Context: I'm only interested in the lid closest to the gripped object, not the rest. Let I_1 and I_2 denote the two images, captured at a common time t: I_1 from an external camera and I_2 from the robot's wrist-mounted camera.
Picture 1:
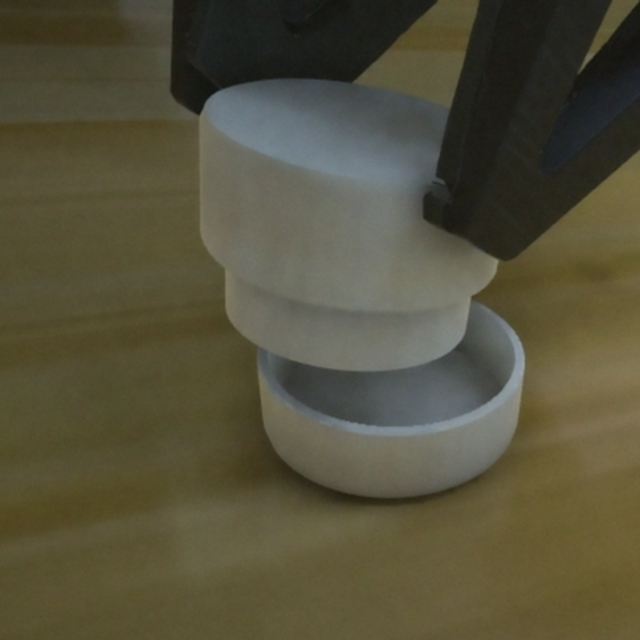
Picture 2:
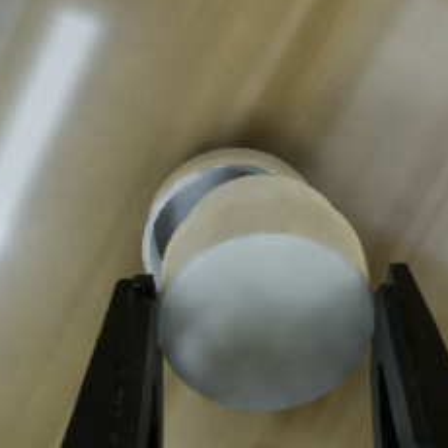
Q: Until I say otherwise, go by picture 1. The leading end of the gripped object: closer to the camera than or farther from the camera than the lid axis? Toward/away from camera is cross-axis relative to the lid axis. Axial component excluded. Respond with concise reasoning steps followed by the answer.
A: Picture 1: leading end at (351, 309), lid at (396, 349)
Picture 2: leading end at (263, 247), lid at (235, 251)
Let g be the gap along the axis, d the offset away from picture 1's camera, and s the offset to the right in picture 1
s ≈ -5.6 mm
In picture 1 it looks 4.9 mm out along the axis: 0.81 g + 0.59 d + 0.02 s = 4.9
In picture 2 it looks 4.9 mm across the axis (right is positive): 0.74 d - 0.67 s = 4.9
Solving: g = 5.1 mm, d = 1.6 mm
So: Farther

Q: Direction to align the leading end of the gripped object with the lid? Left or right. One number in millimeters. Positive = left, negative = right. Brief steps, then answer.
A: Leading end at (351, 309), lid at (396, 349)
Gap along the axis ≈ 5.0 mm
Pushed straight in, it lands at (352, 341)
Its miss has a component of 44.4 px left
Scale that way ≈ 8.0 px/mm
Offset = 44.4 / 8.0 = 5.6 mm
So: -5.6

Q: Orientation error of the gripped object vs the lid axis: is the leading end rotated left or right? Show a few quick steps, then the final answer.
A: Leading end at (351, 309)
20 mm back along its center line: (364, 158)
If it were straight, that would be at (347, 162)
The difference has a component of 16.4 px right
At about 9.21 px/mm, that's 16.4 / 9.21 = 1.8 mm
Its back end leans asin(1.8 / 20) = 5° that way, so its leading end points left
So: Left

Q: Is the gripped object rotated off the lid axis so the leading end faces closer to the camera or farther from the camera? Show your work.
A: If it were straight, the gripped object would be seen about 56° from end-on
It's seen about 61° from end-on
Its back end leans 61 - 56 = 5° farther from the camera, so its leading end points closer to the camera
So: Closer

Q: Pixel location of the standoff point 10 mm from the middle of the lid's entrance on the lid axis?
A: (397, 284)

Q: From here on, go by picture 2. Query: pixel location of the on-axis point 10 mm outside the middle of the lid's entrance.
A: (235, 275)

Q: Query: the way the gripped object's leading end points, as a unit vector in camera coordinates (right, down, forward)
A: [-0.11, -0.43, 0.89]

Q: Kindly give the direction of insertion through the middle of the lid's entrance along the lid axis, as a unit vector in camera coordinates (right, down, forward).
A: [-0.11, -0.32, 0.94]

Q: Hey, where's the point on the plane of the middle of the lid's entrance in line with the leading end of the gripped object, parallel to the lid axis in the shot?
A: (262, 236)

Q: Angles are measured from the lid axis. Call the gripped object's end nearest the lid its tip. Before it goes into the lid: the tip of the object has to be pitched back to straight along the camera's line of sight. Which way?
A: Away from the lens
